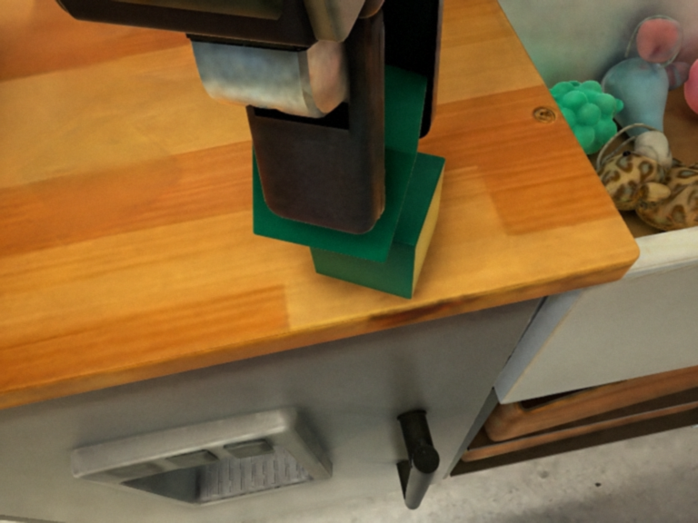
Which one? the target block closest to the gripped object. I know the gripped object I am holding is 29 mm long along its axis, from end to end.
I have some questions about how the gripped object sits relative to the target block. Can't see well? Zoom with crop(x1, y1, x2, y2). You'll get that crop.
crop(50, 30, 480, 460)
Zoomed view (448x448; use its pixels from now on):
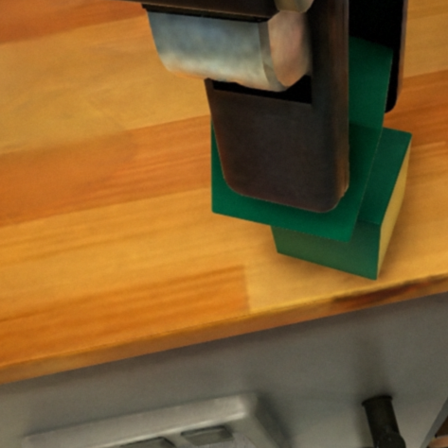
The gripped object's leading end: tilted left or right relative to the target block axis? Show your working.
Leading end at (293, 183)
10 mm back along its center line: (298, 147)
If it were straight, that would be at (288, 154)
The difference has a component of 10.4 px right
At about 4.82 px/mm, that's 10.4 / 4.82 = 2.2 mm
Its tail end leans asin(2.2 / 10) = 13° that way, so its leading end points left
So: Left
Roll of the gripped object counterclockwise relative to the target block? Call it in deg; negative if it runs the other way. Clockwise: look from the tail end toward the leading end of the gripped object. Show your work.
Across its leading end, its midline runs from (230, 169) to (357, 197)
Matched to the target block, that would run from (233, 162) to (355, 204)
So it's rolled about 9° counterclockwise
So: 9
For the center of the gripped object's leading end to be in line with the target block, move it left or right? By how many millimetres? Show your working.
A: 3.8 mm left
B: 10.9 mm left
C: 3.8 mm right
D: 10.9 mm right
Leading end at (293, 183), target block at (338, 162)
Gap along the axis ≈ 7.6 mm
Pushed straight on, it lands at (296, 202)
Its miss has a component of 45.7 px left
Scale that way ≈ 4.18 px/mm
Offset = 45.7 / 4.18 = 10.9 mm
So: D
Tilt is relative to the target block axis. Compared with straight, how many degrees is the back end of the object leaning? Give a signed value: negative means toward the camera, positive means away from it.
+10°
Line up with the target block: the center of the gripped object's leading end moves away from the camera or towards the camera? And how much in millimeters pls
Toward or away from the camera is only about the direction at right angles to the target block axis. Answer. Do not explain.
Away, 10.6 mm
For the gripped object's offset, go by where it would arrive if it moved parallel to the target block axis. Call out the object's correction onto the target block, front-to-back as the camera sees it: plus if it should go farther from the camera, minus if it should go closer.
+10.6 mm
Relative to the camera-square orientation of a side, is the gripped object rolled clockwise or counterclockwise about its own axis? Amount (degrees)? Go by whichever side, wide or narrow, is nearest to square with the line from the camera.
Clockwise, 6°
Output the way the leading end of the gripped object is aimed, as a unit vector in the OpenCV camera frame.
[-0.13, 0.66, 0.74]
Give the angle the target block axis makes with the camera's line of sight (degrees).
39°
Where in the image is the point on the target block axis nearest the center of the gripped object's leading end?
(337, 141)
